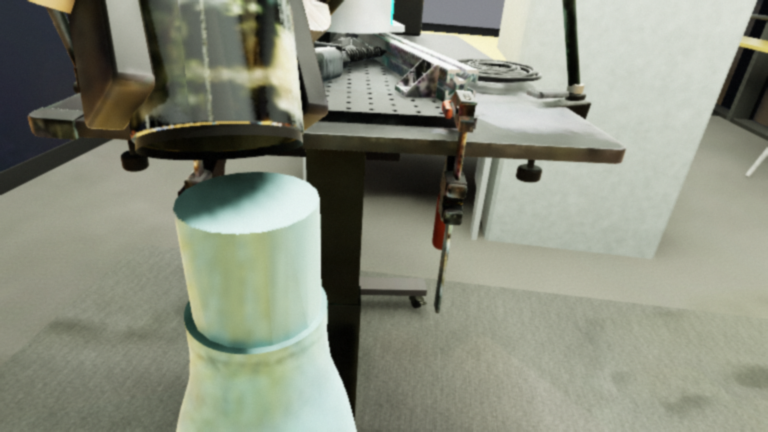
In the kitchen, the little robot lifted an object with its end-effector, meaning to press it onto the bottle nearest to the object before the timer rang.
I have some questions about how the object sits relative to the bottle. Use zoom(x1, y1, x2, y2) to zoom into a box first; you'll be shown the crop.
zoom(30, 0, 430, 400)
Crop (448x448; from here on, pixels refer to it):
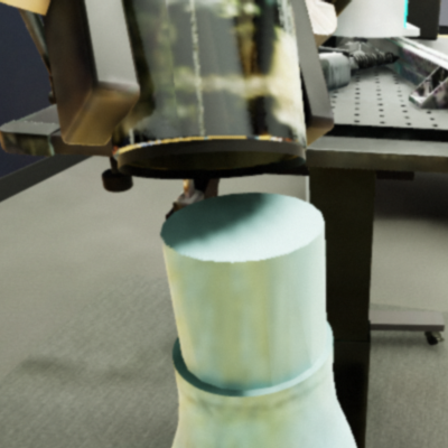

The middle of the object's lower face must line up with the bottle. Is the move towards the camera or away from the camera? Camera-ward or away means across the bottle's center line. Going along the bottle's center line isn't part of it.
towards

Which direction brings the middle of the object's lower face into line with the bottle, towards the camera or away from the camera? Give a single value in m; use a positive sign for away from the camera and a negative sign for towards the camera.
-0.0078

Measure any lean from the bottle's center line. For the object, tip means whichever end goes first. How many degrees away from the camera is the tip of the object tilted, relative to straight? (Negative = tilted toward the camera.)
-28°
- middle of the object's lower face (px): [217, 168]
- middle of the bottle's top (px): [245, 221]
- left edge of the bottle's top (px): [159, 227]
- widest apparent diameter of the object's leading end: 187 px
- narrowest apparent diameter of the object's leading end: 27 px
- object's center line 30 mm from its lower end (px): [200, 23]
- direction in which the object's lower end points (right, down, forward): [0.11, 0.99, 0.02]
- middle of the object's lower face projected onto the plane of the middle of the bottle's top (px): [221, 207]
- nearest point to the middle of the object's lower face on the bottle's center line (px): [241, 181]
